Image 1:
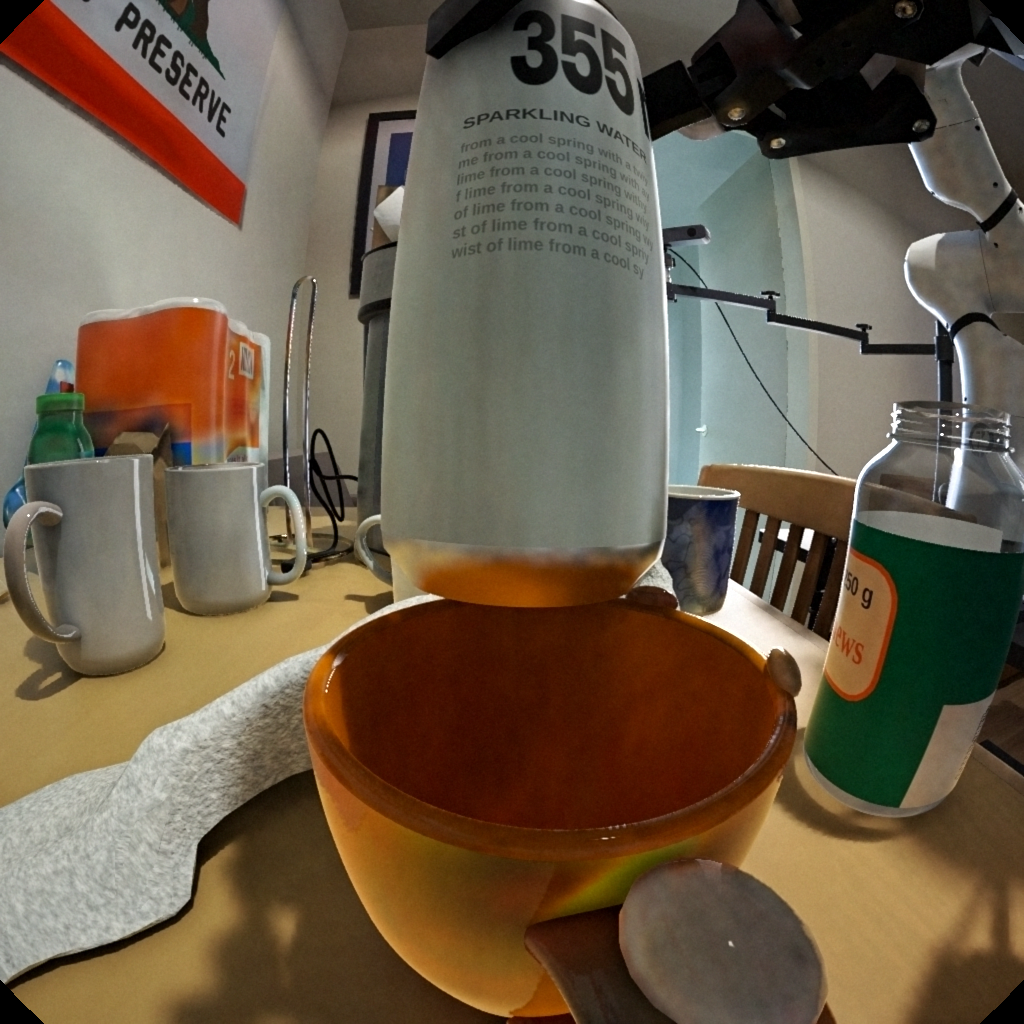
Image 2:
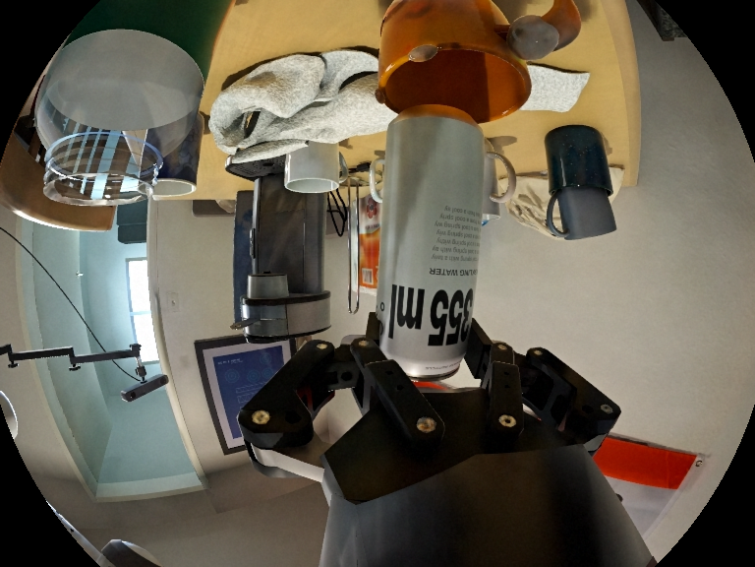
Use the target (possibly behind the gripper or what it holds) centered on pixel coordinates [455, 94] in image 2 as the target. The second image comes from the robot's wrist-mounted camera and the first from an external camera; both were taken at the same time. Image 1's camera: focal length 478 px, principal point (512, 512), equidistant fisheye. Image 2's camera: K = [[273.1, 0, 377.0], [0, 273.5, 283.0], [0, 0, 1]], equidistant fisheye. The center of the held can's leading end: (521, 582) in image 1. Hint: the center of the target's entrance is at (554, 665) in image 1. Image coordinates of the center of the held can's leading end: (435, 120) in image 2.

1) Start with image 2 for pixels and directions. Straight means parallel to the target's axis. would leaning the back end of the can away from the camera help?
no

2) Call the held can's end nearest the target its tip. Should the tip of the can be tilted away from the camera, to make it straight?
Yes
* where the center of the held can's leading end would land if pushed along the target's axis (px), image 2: (434, 108)

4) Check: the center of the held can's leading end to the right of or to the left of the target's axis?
left
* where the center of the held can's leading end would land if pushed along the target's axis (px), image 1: (520, 623)
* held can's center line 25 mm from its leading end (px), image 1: (525, 462)
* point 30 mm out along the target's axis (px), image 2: (461, 140)

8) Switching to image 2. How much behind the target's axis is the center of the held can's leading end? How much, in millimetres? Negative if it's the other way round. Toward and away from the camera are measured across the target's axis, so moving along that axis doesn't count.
15.1

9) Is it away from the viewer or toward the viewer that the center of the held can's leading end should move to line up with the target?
toward
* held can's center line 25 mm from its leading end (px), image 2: (434, 158)
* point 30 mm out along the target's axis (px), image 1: (562, 496)

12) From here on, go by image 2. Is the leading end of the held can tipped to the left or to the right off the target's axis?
right

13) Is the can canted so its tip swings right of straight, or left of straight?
Right

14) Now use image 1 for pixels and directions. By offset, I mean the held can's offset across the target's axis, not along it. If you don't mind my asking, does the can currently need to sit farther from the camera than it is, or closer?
closer

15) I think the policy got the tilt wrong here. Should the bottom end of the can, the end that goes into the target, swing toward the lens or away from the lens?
away
